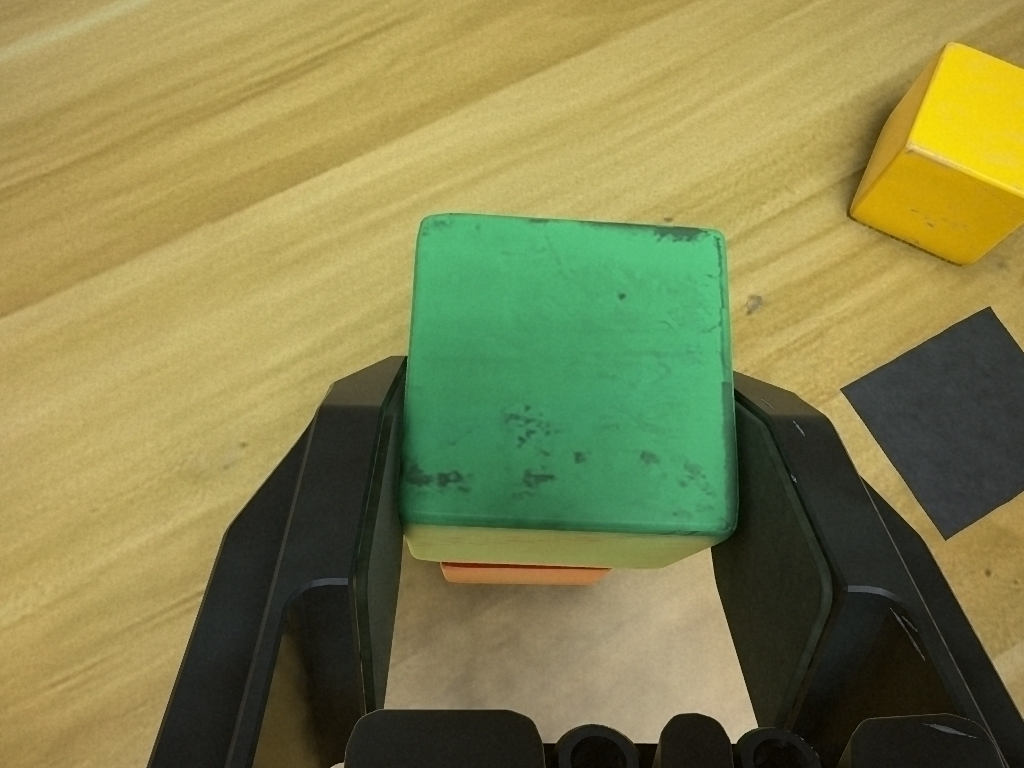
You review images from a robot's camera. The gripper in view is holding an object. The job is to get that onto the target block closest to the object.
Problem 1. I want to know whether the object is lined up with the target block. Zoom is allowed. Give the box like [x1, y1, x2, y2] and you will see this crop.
[290, 280, 760, 750]
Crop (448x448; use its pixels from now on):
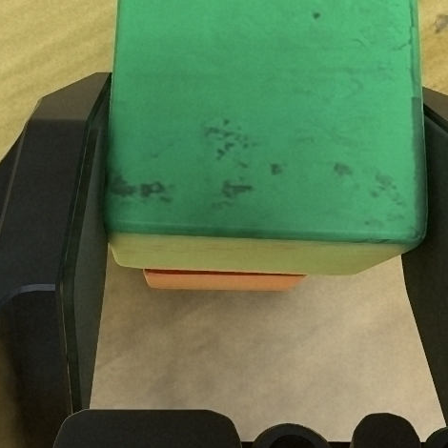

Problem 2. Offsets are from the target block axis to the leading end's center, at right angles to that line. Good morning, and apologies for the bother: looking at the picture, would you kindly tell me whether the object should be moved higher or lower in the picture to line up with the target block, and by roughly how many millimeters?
Higher, by 6 mm

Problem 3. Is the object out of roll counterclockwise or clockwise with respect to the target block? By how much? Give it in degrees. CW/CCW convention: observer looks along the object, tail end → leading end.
Clockwise, 1 deg

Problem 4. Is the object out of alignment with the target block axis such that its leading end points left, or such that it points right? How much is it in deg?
Left, 1 deg

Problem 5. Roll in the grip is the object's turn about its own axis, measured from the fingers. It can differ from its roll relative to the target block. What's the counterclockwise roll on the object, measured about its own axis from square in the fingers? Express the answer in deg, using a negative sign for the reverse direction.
-1

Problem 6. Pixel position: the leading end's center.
(239, 155)

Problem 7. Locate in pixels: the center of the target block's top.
(227, 191)

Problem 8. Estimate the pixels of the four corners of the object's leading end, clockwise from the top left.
(130, 41), (351, 52), (356, 277), (115, 268)

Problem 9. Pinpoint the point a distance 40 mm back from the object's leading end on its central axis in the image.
(269, 80)

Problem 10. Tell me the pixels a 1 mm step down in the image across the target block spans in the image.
4.1

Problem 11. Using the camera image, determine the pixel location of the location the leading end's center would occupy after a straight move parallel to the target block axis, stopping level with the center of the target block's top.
(221, 215)

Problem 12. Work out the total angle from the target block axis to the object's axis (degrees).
1 deg
